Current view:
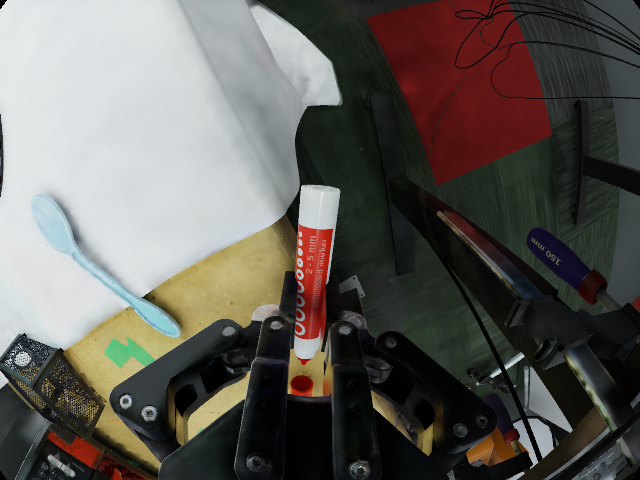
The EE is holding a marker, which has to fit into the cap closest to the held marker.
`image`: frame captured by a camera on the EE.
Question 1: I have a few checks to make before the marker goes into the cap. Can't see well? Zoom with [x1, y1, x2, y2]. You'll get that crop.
[250, 320, 350, 420]
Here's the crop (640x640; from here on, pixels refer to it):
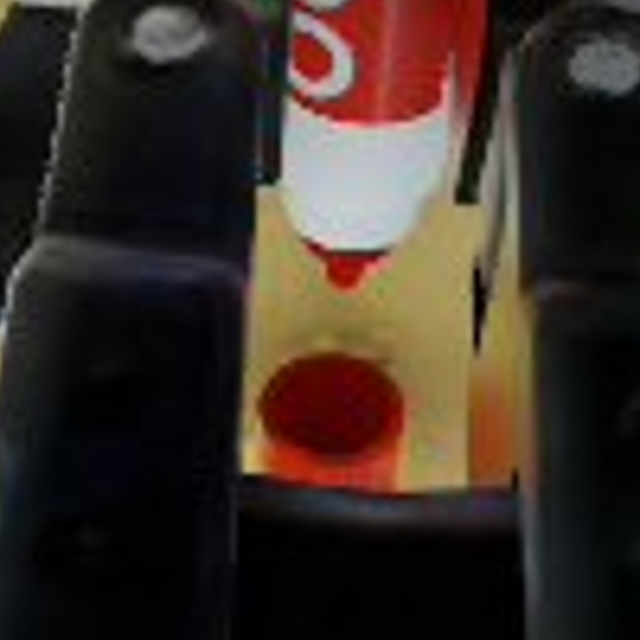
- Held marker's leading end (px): (343,278)
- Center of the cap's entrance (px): (332,407)
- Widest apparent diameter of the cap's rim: 123 px
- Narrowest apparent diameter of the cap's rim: 94 px
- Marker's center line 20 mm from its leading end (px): (358,127)
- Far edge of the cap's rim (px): (335,361)
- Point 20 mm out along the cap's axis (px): (339,296)
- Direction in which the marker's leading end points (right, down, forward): [-0.10, 0.94, 0.32]
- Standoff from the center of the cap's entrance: 28 mm
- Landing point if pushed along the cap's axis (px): (333,436)
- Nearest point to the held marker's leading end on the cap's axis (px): (342,248)
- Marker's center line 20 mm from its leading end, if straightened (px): (353,138)

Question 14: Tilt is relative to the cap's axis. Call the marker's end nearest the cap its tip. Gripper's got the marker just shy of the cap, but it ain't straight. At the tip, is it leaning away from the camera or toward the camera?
Toward

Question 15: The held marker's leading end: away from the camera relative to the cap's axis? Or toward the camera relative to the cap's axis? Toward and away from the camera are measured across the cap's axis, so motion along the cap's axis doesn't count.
Toward
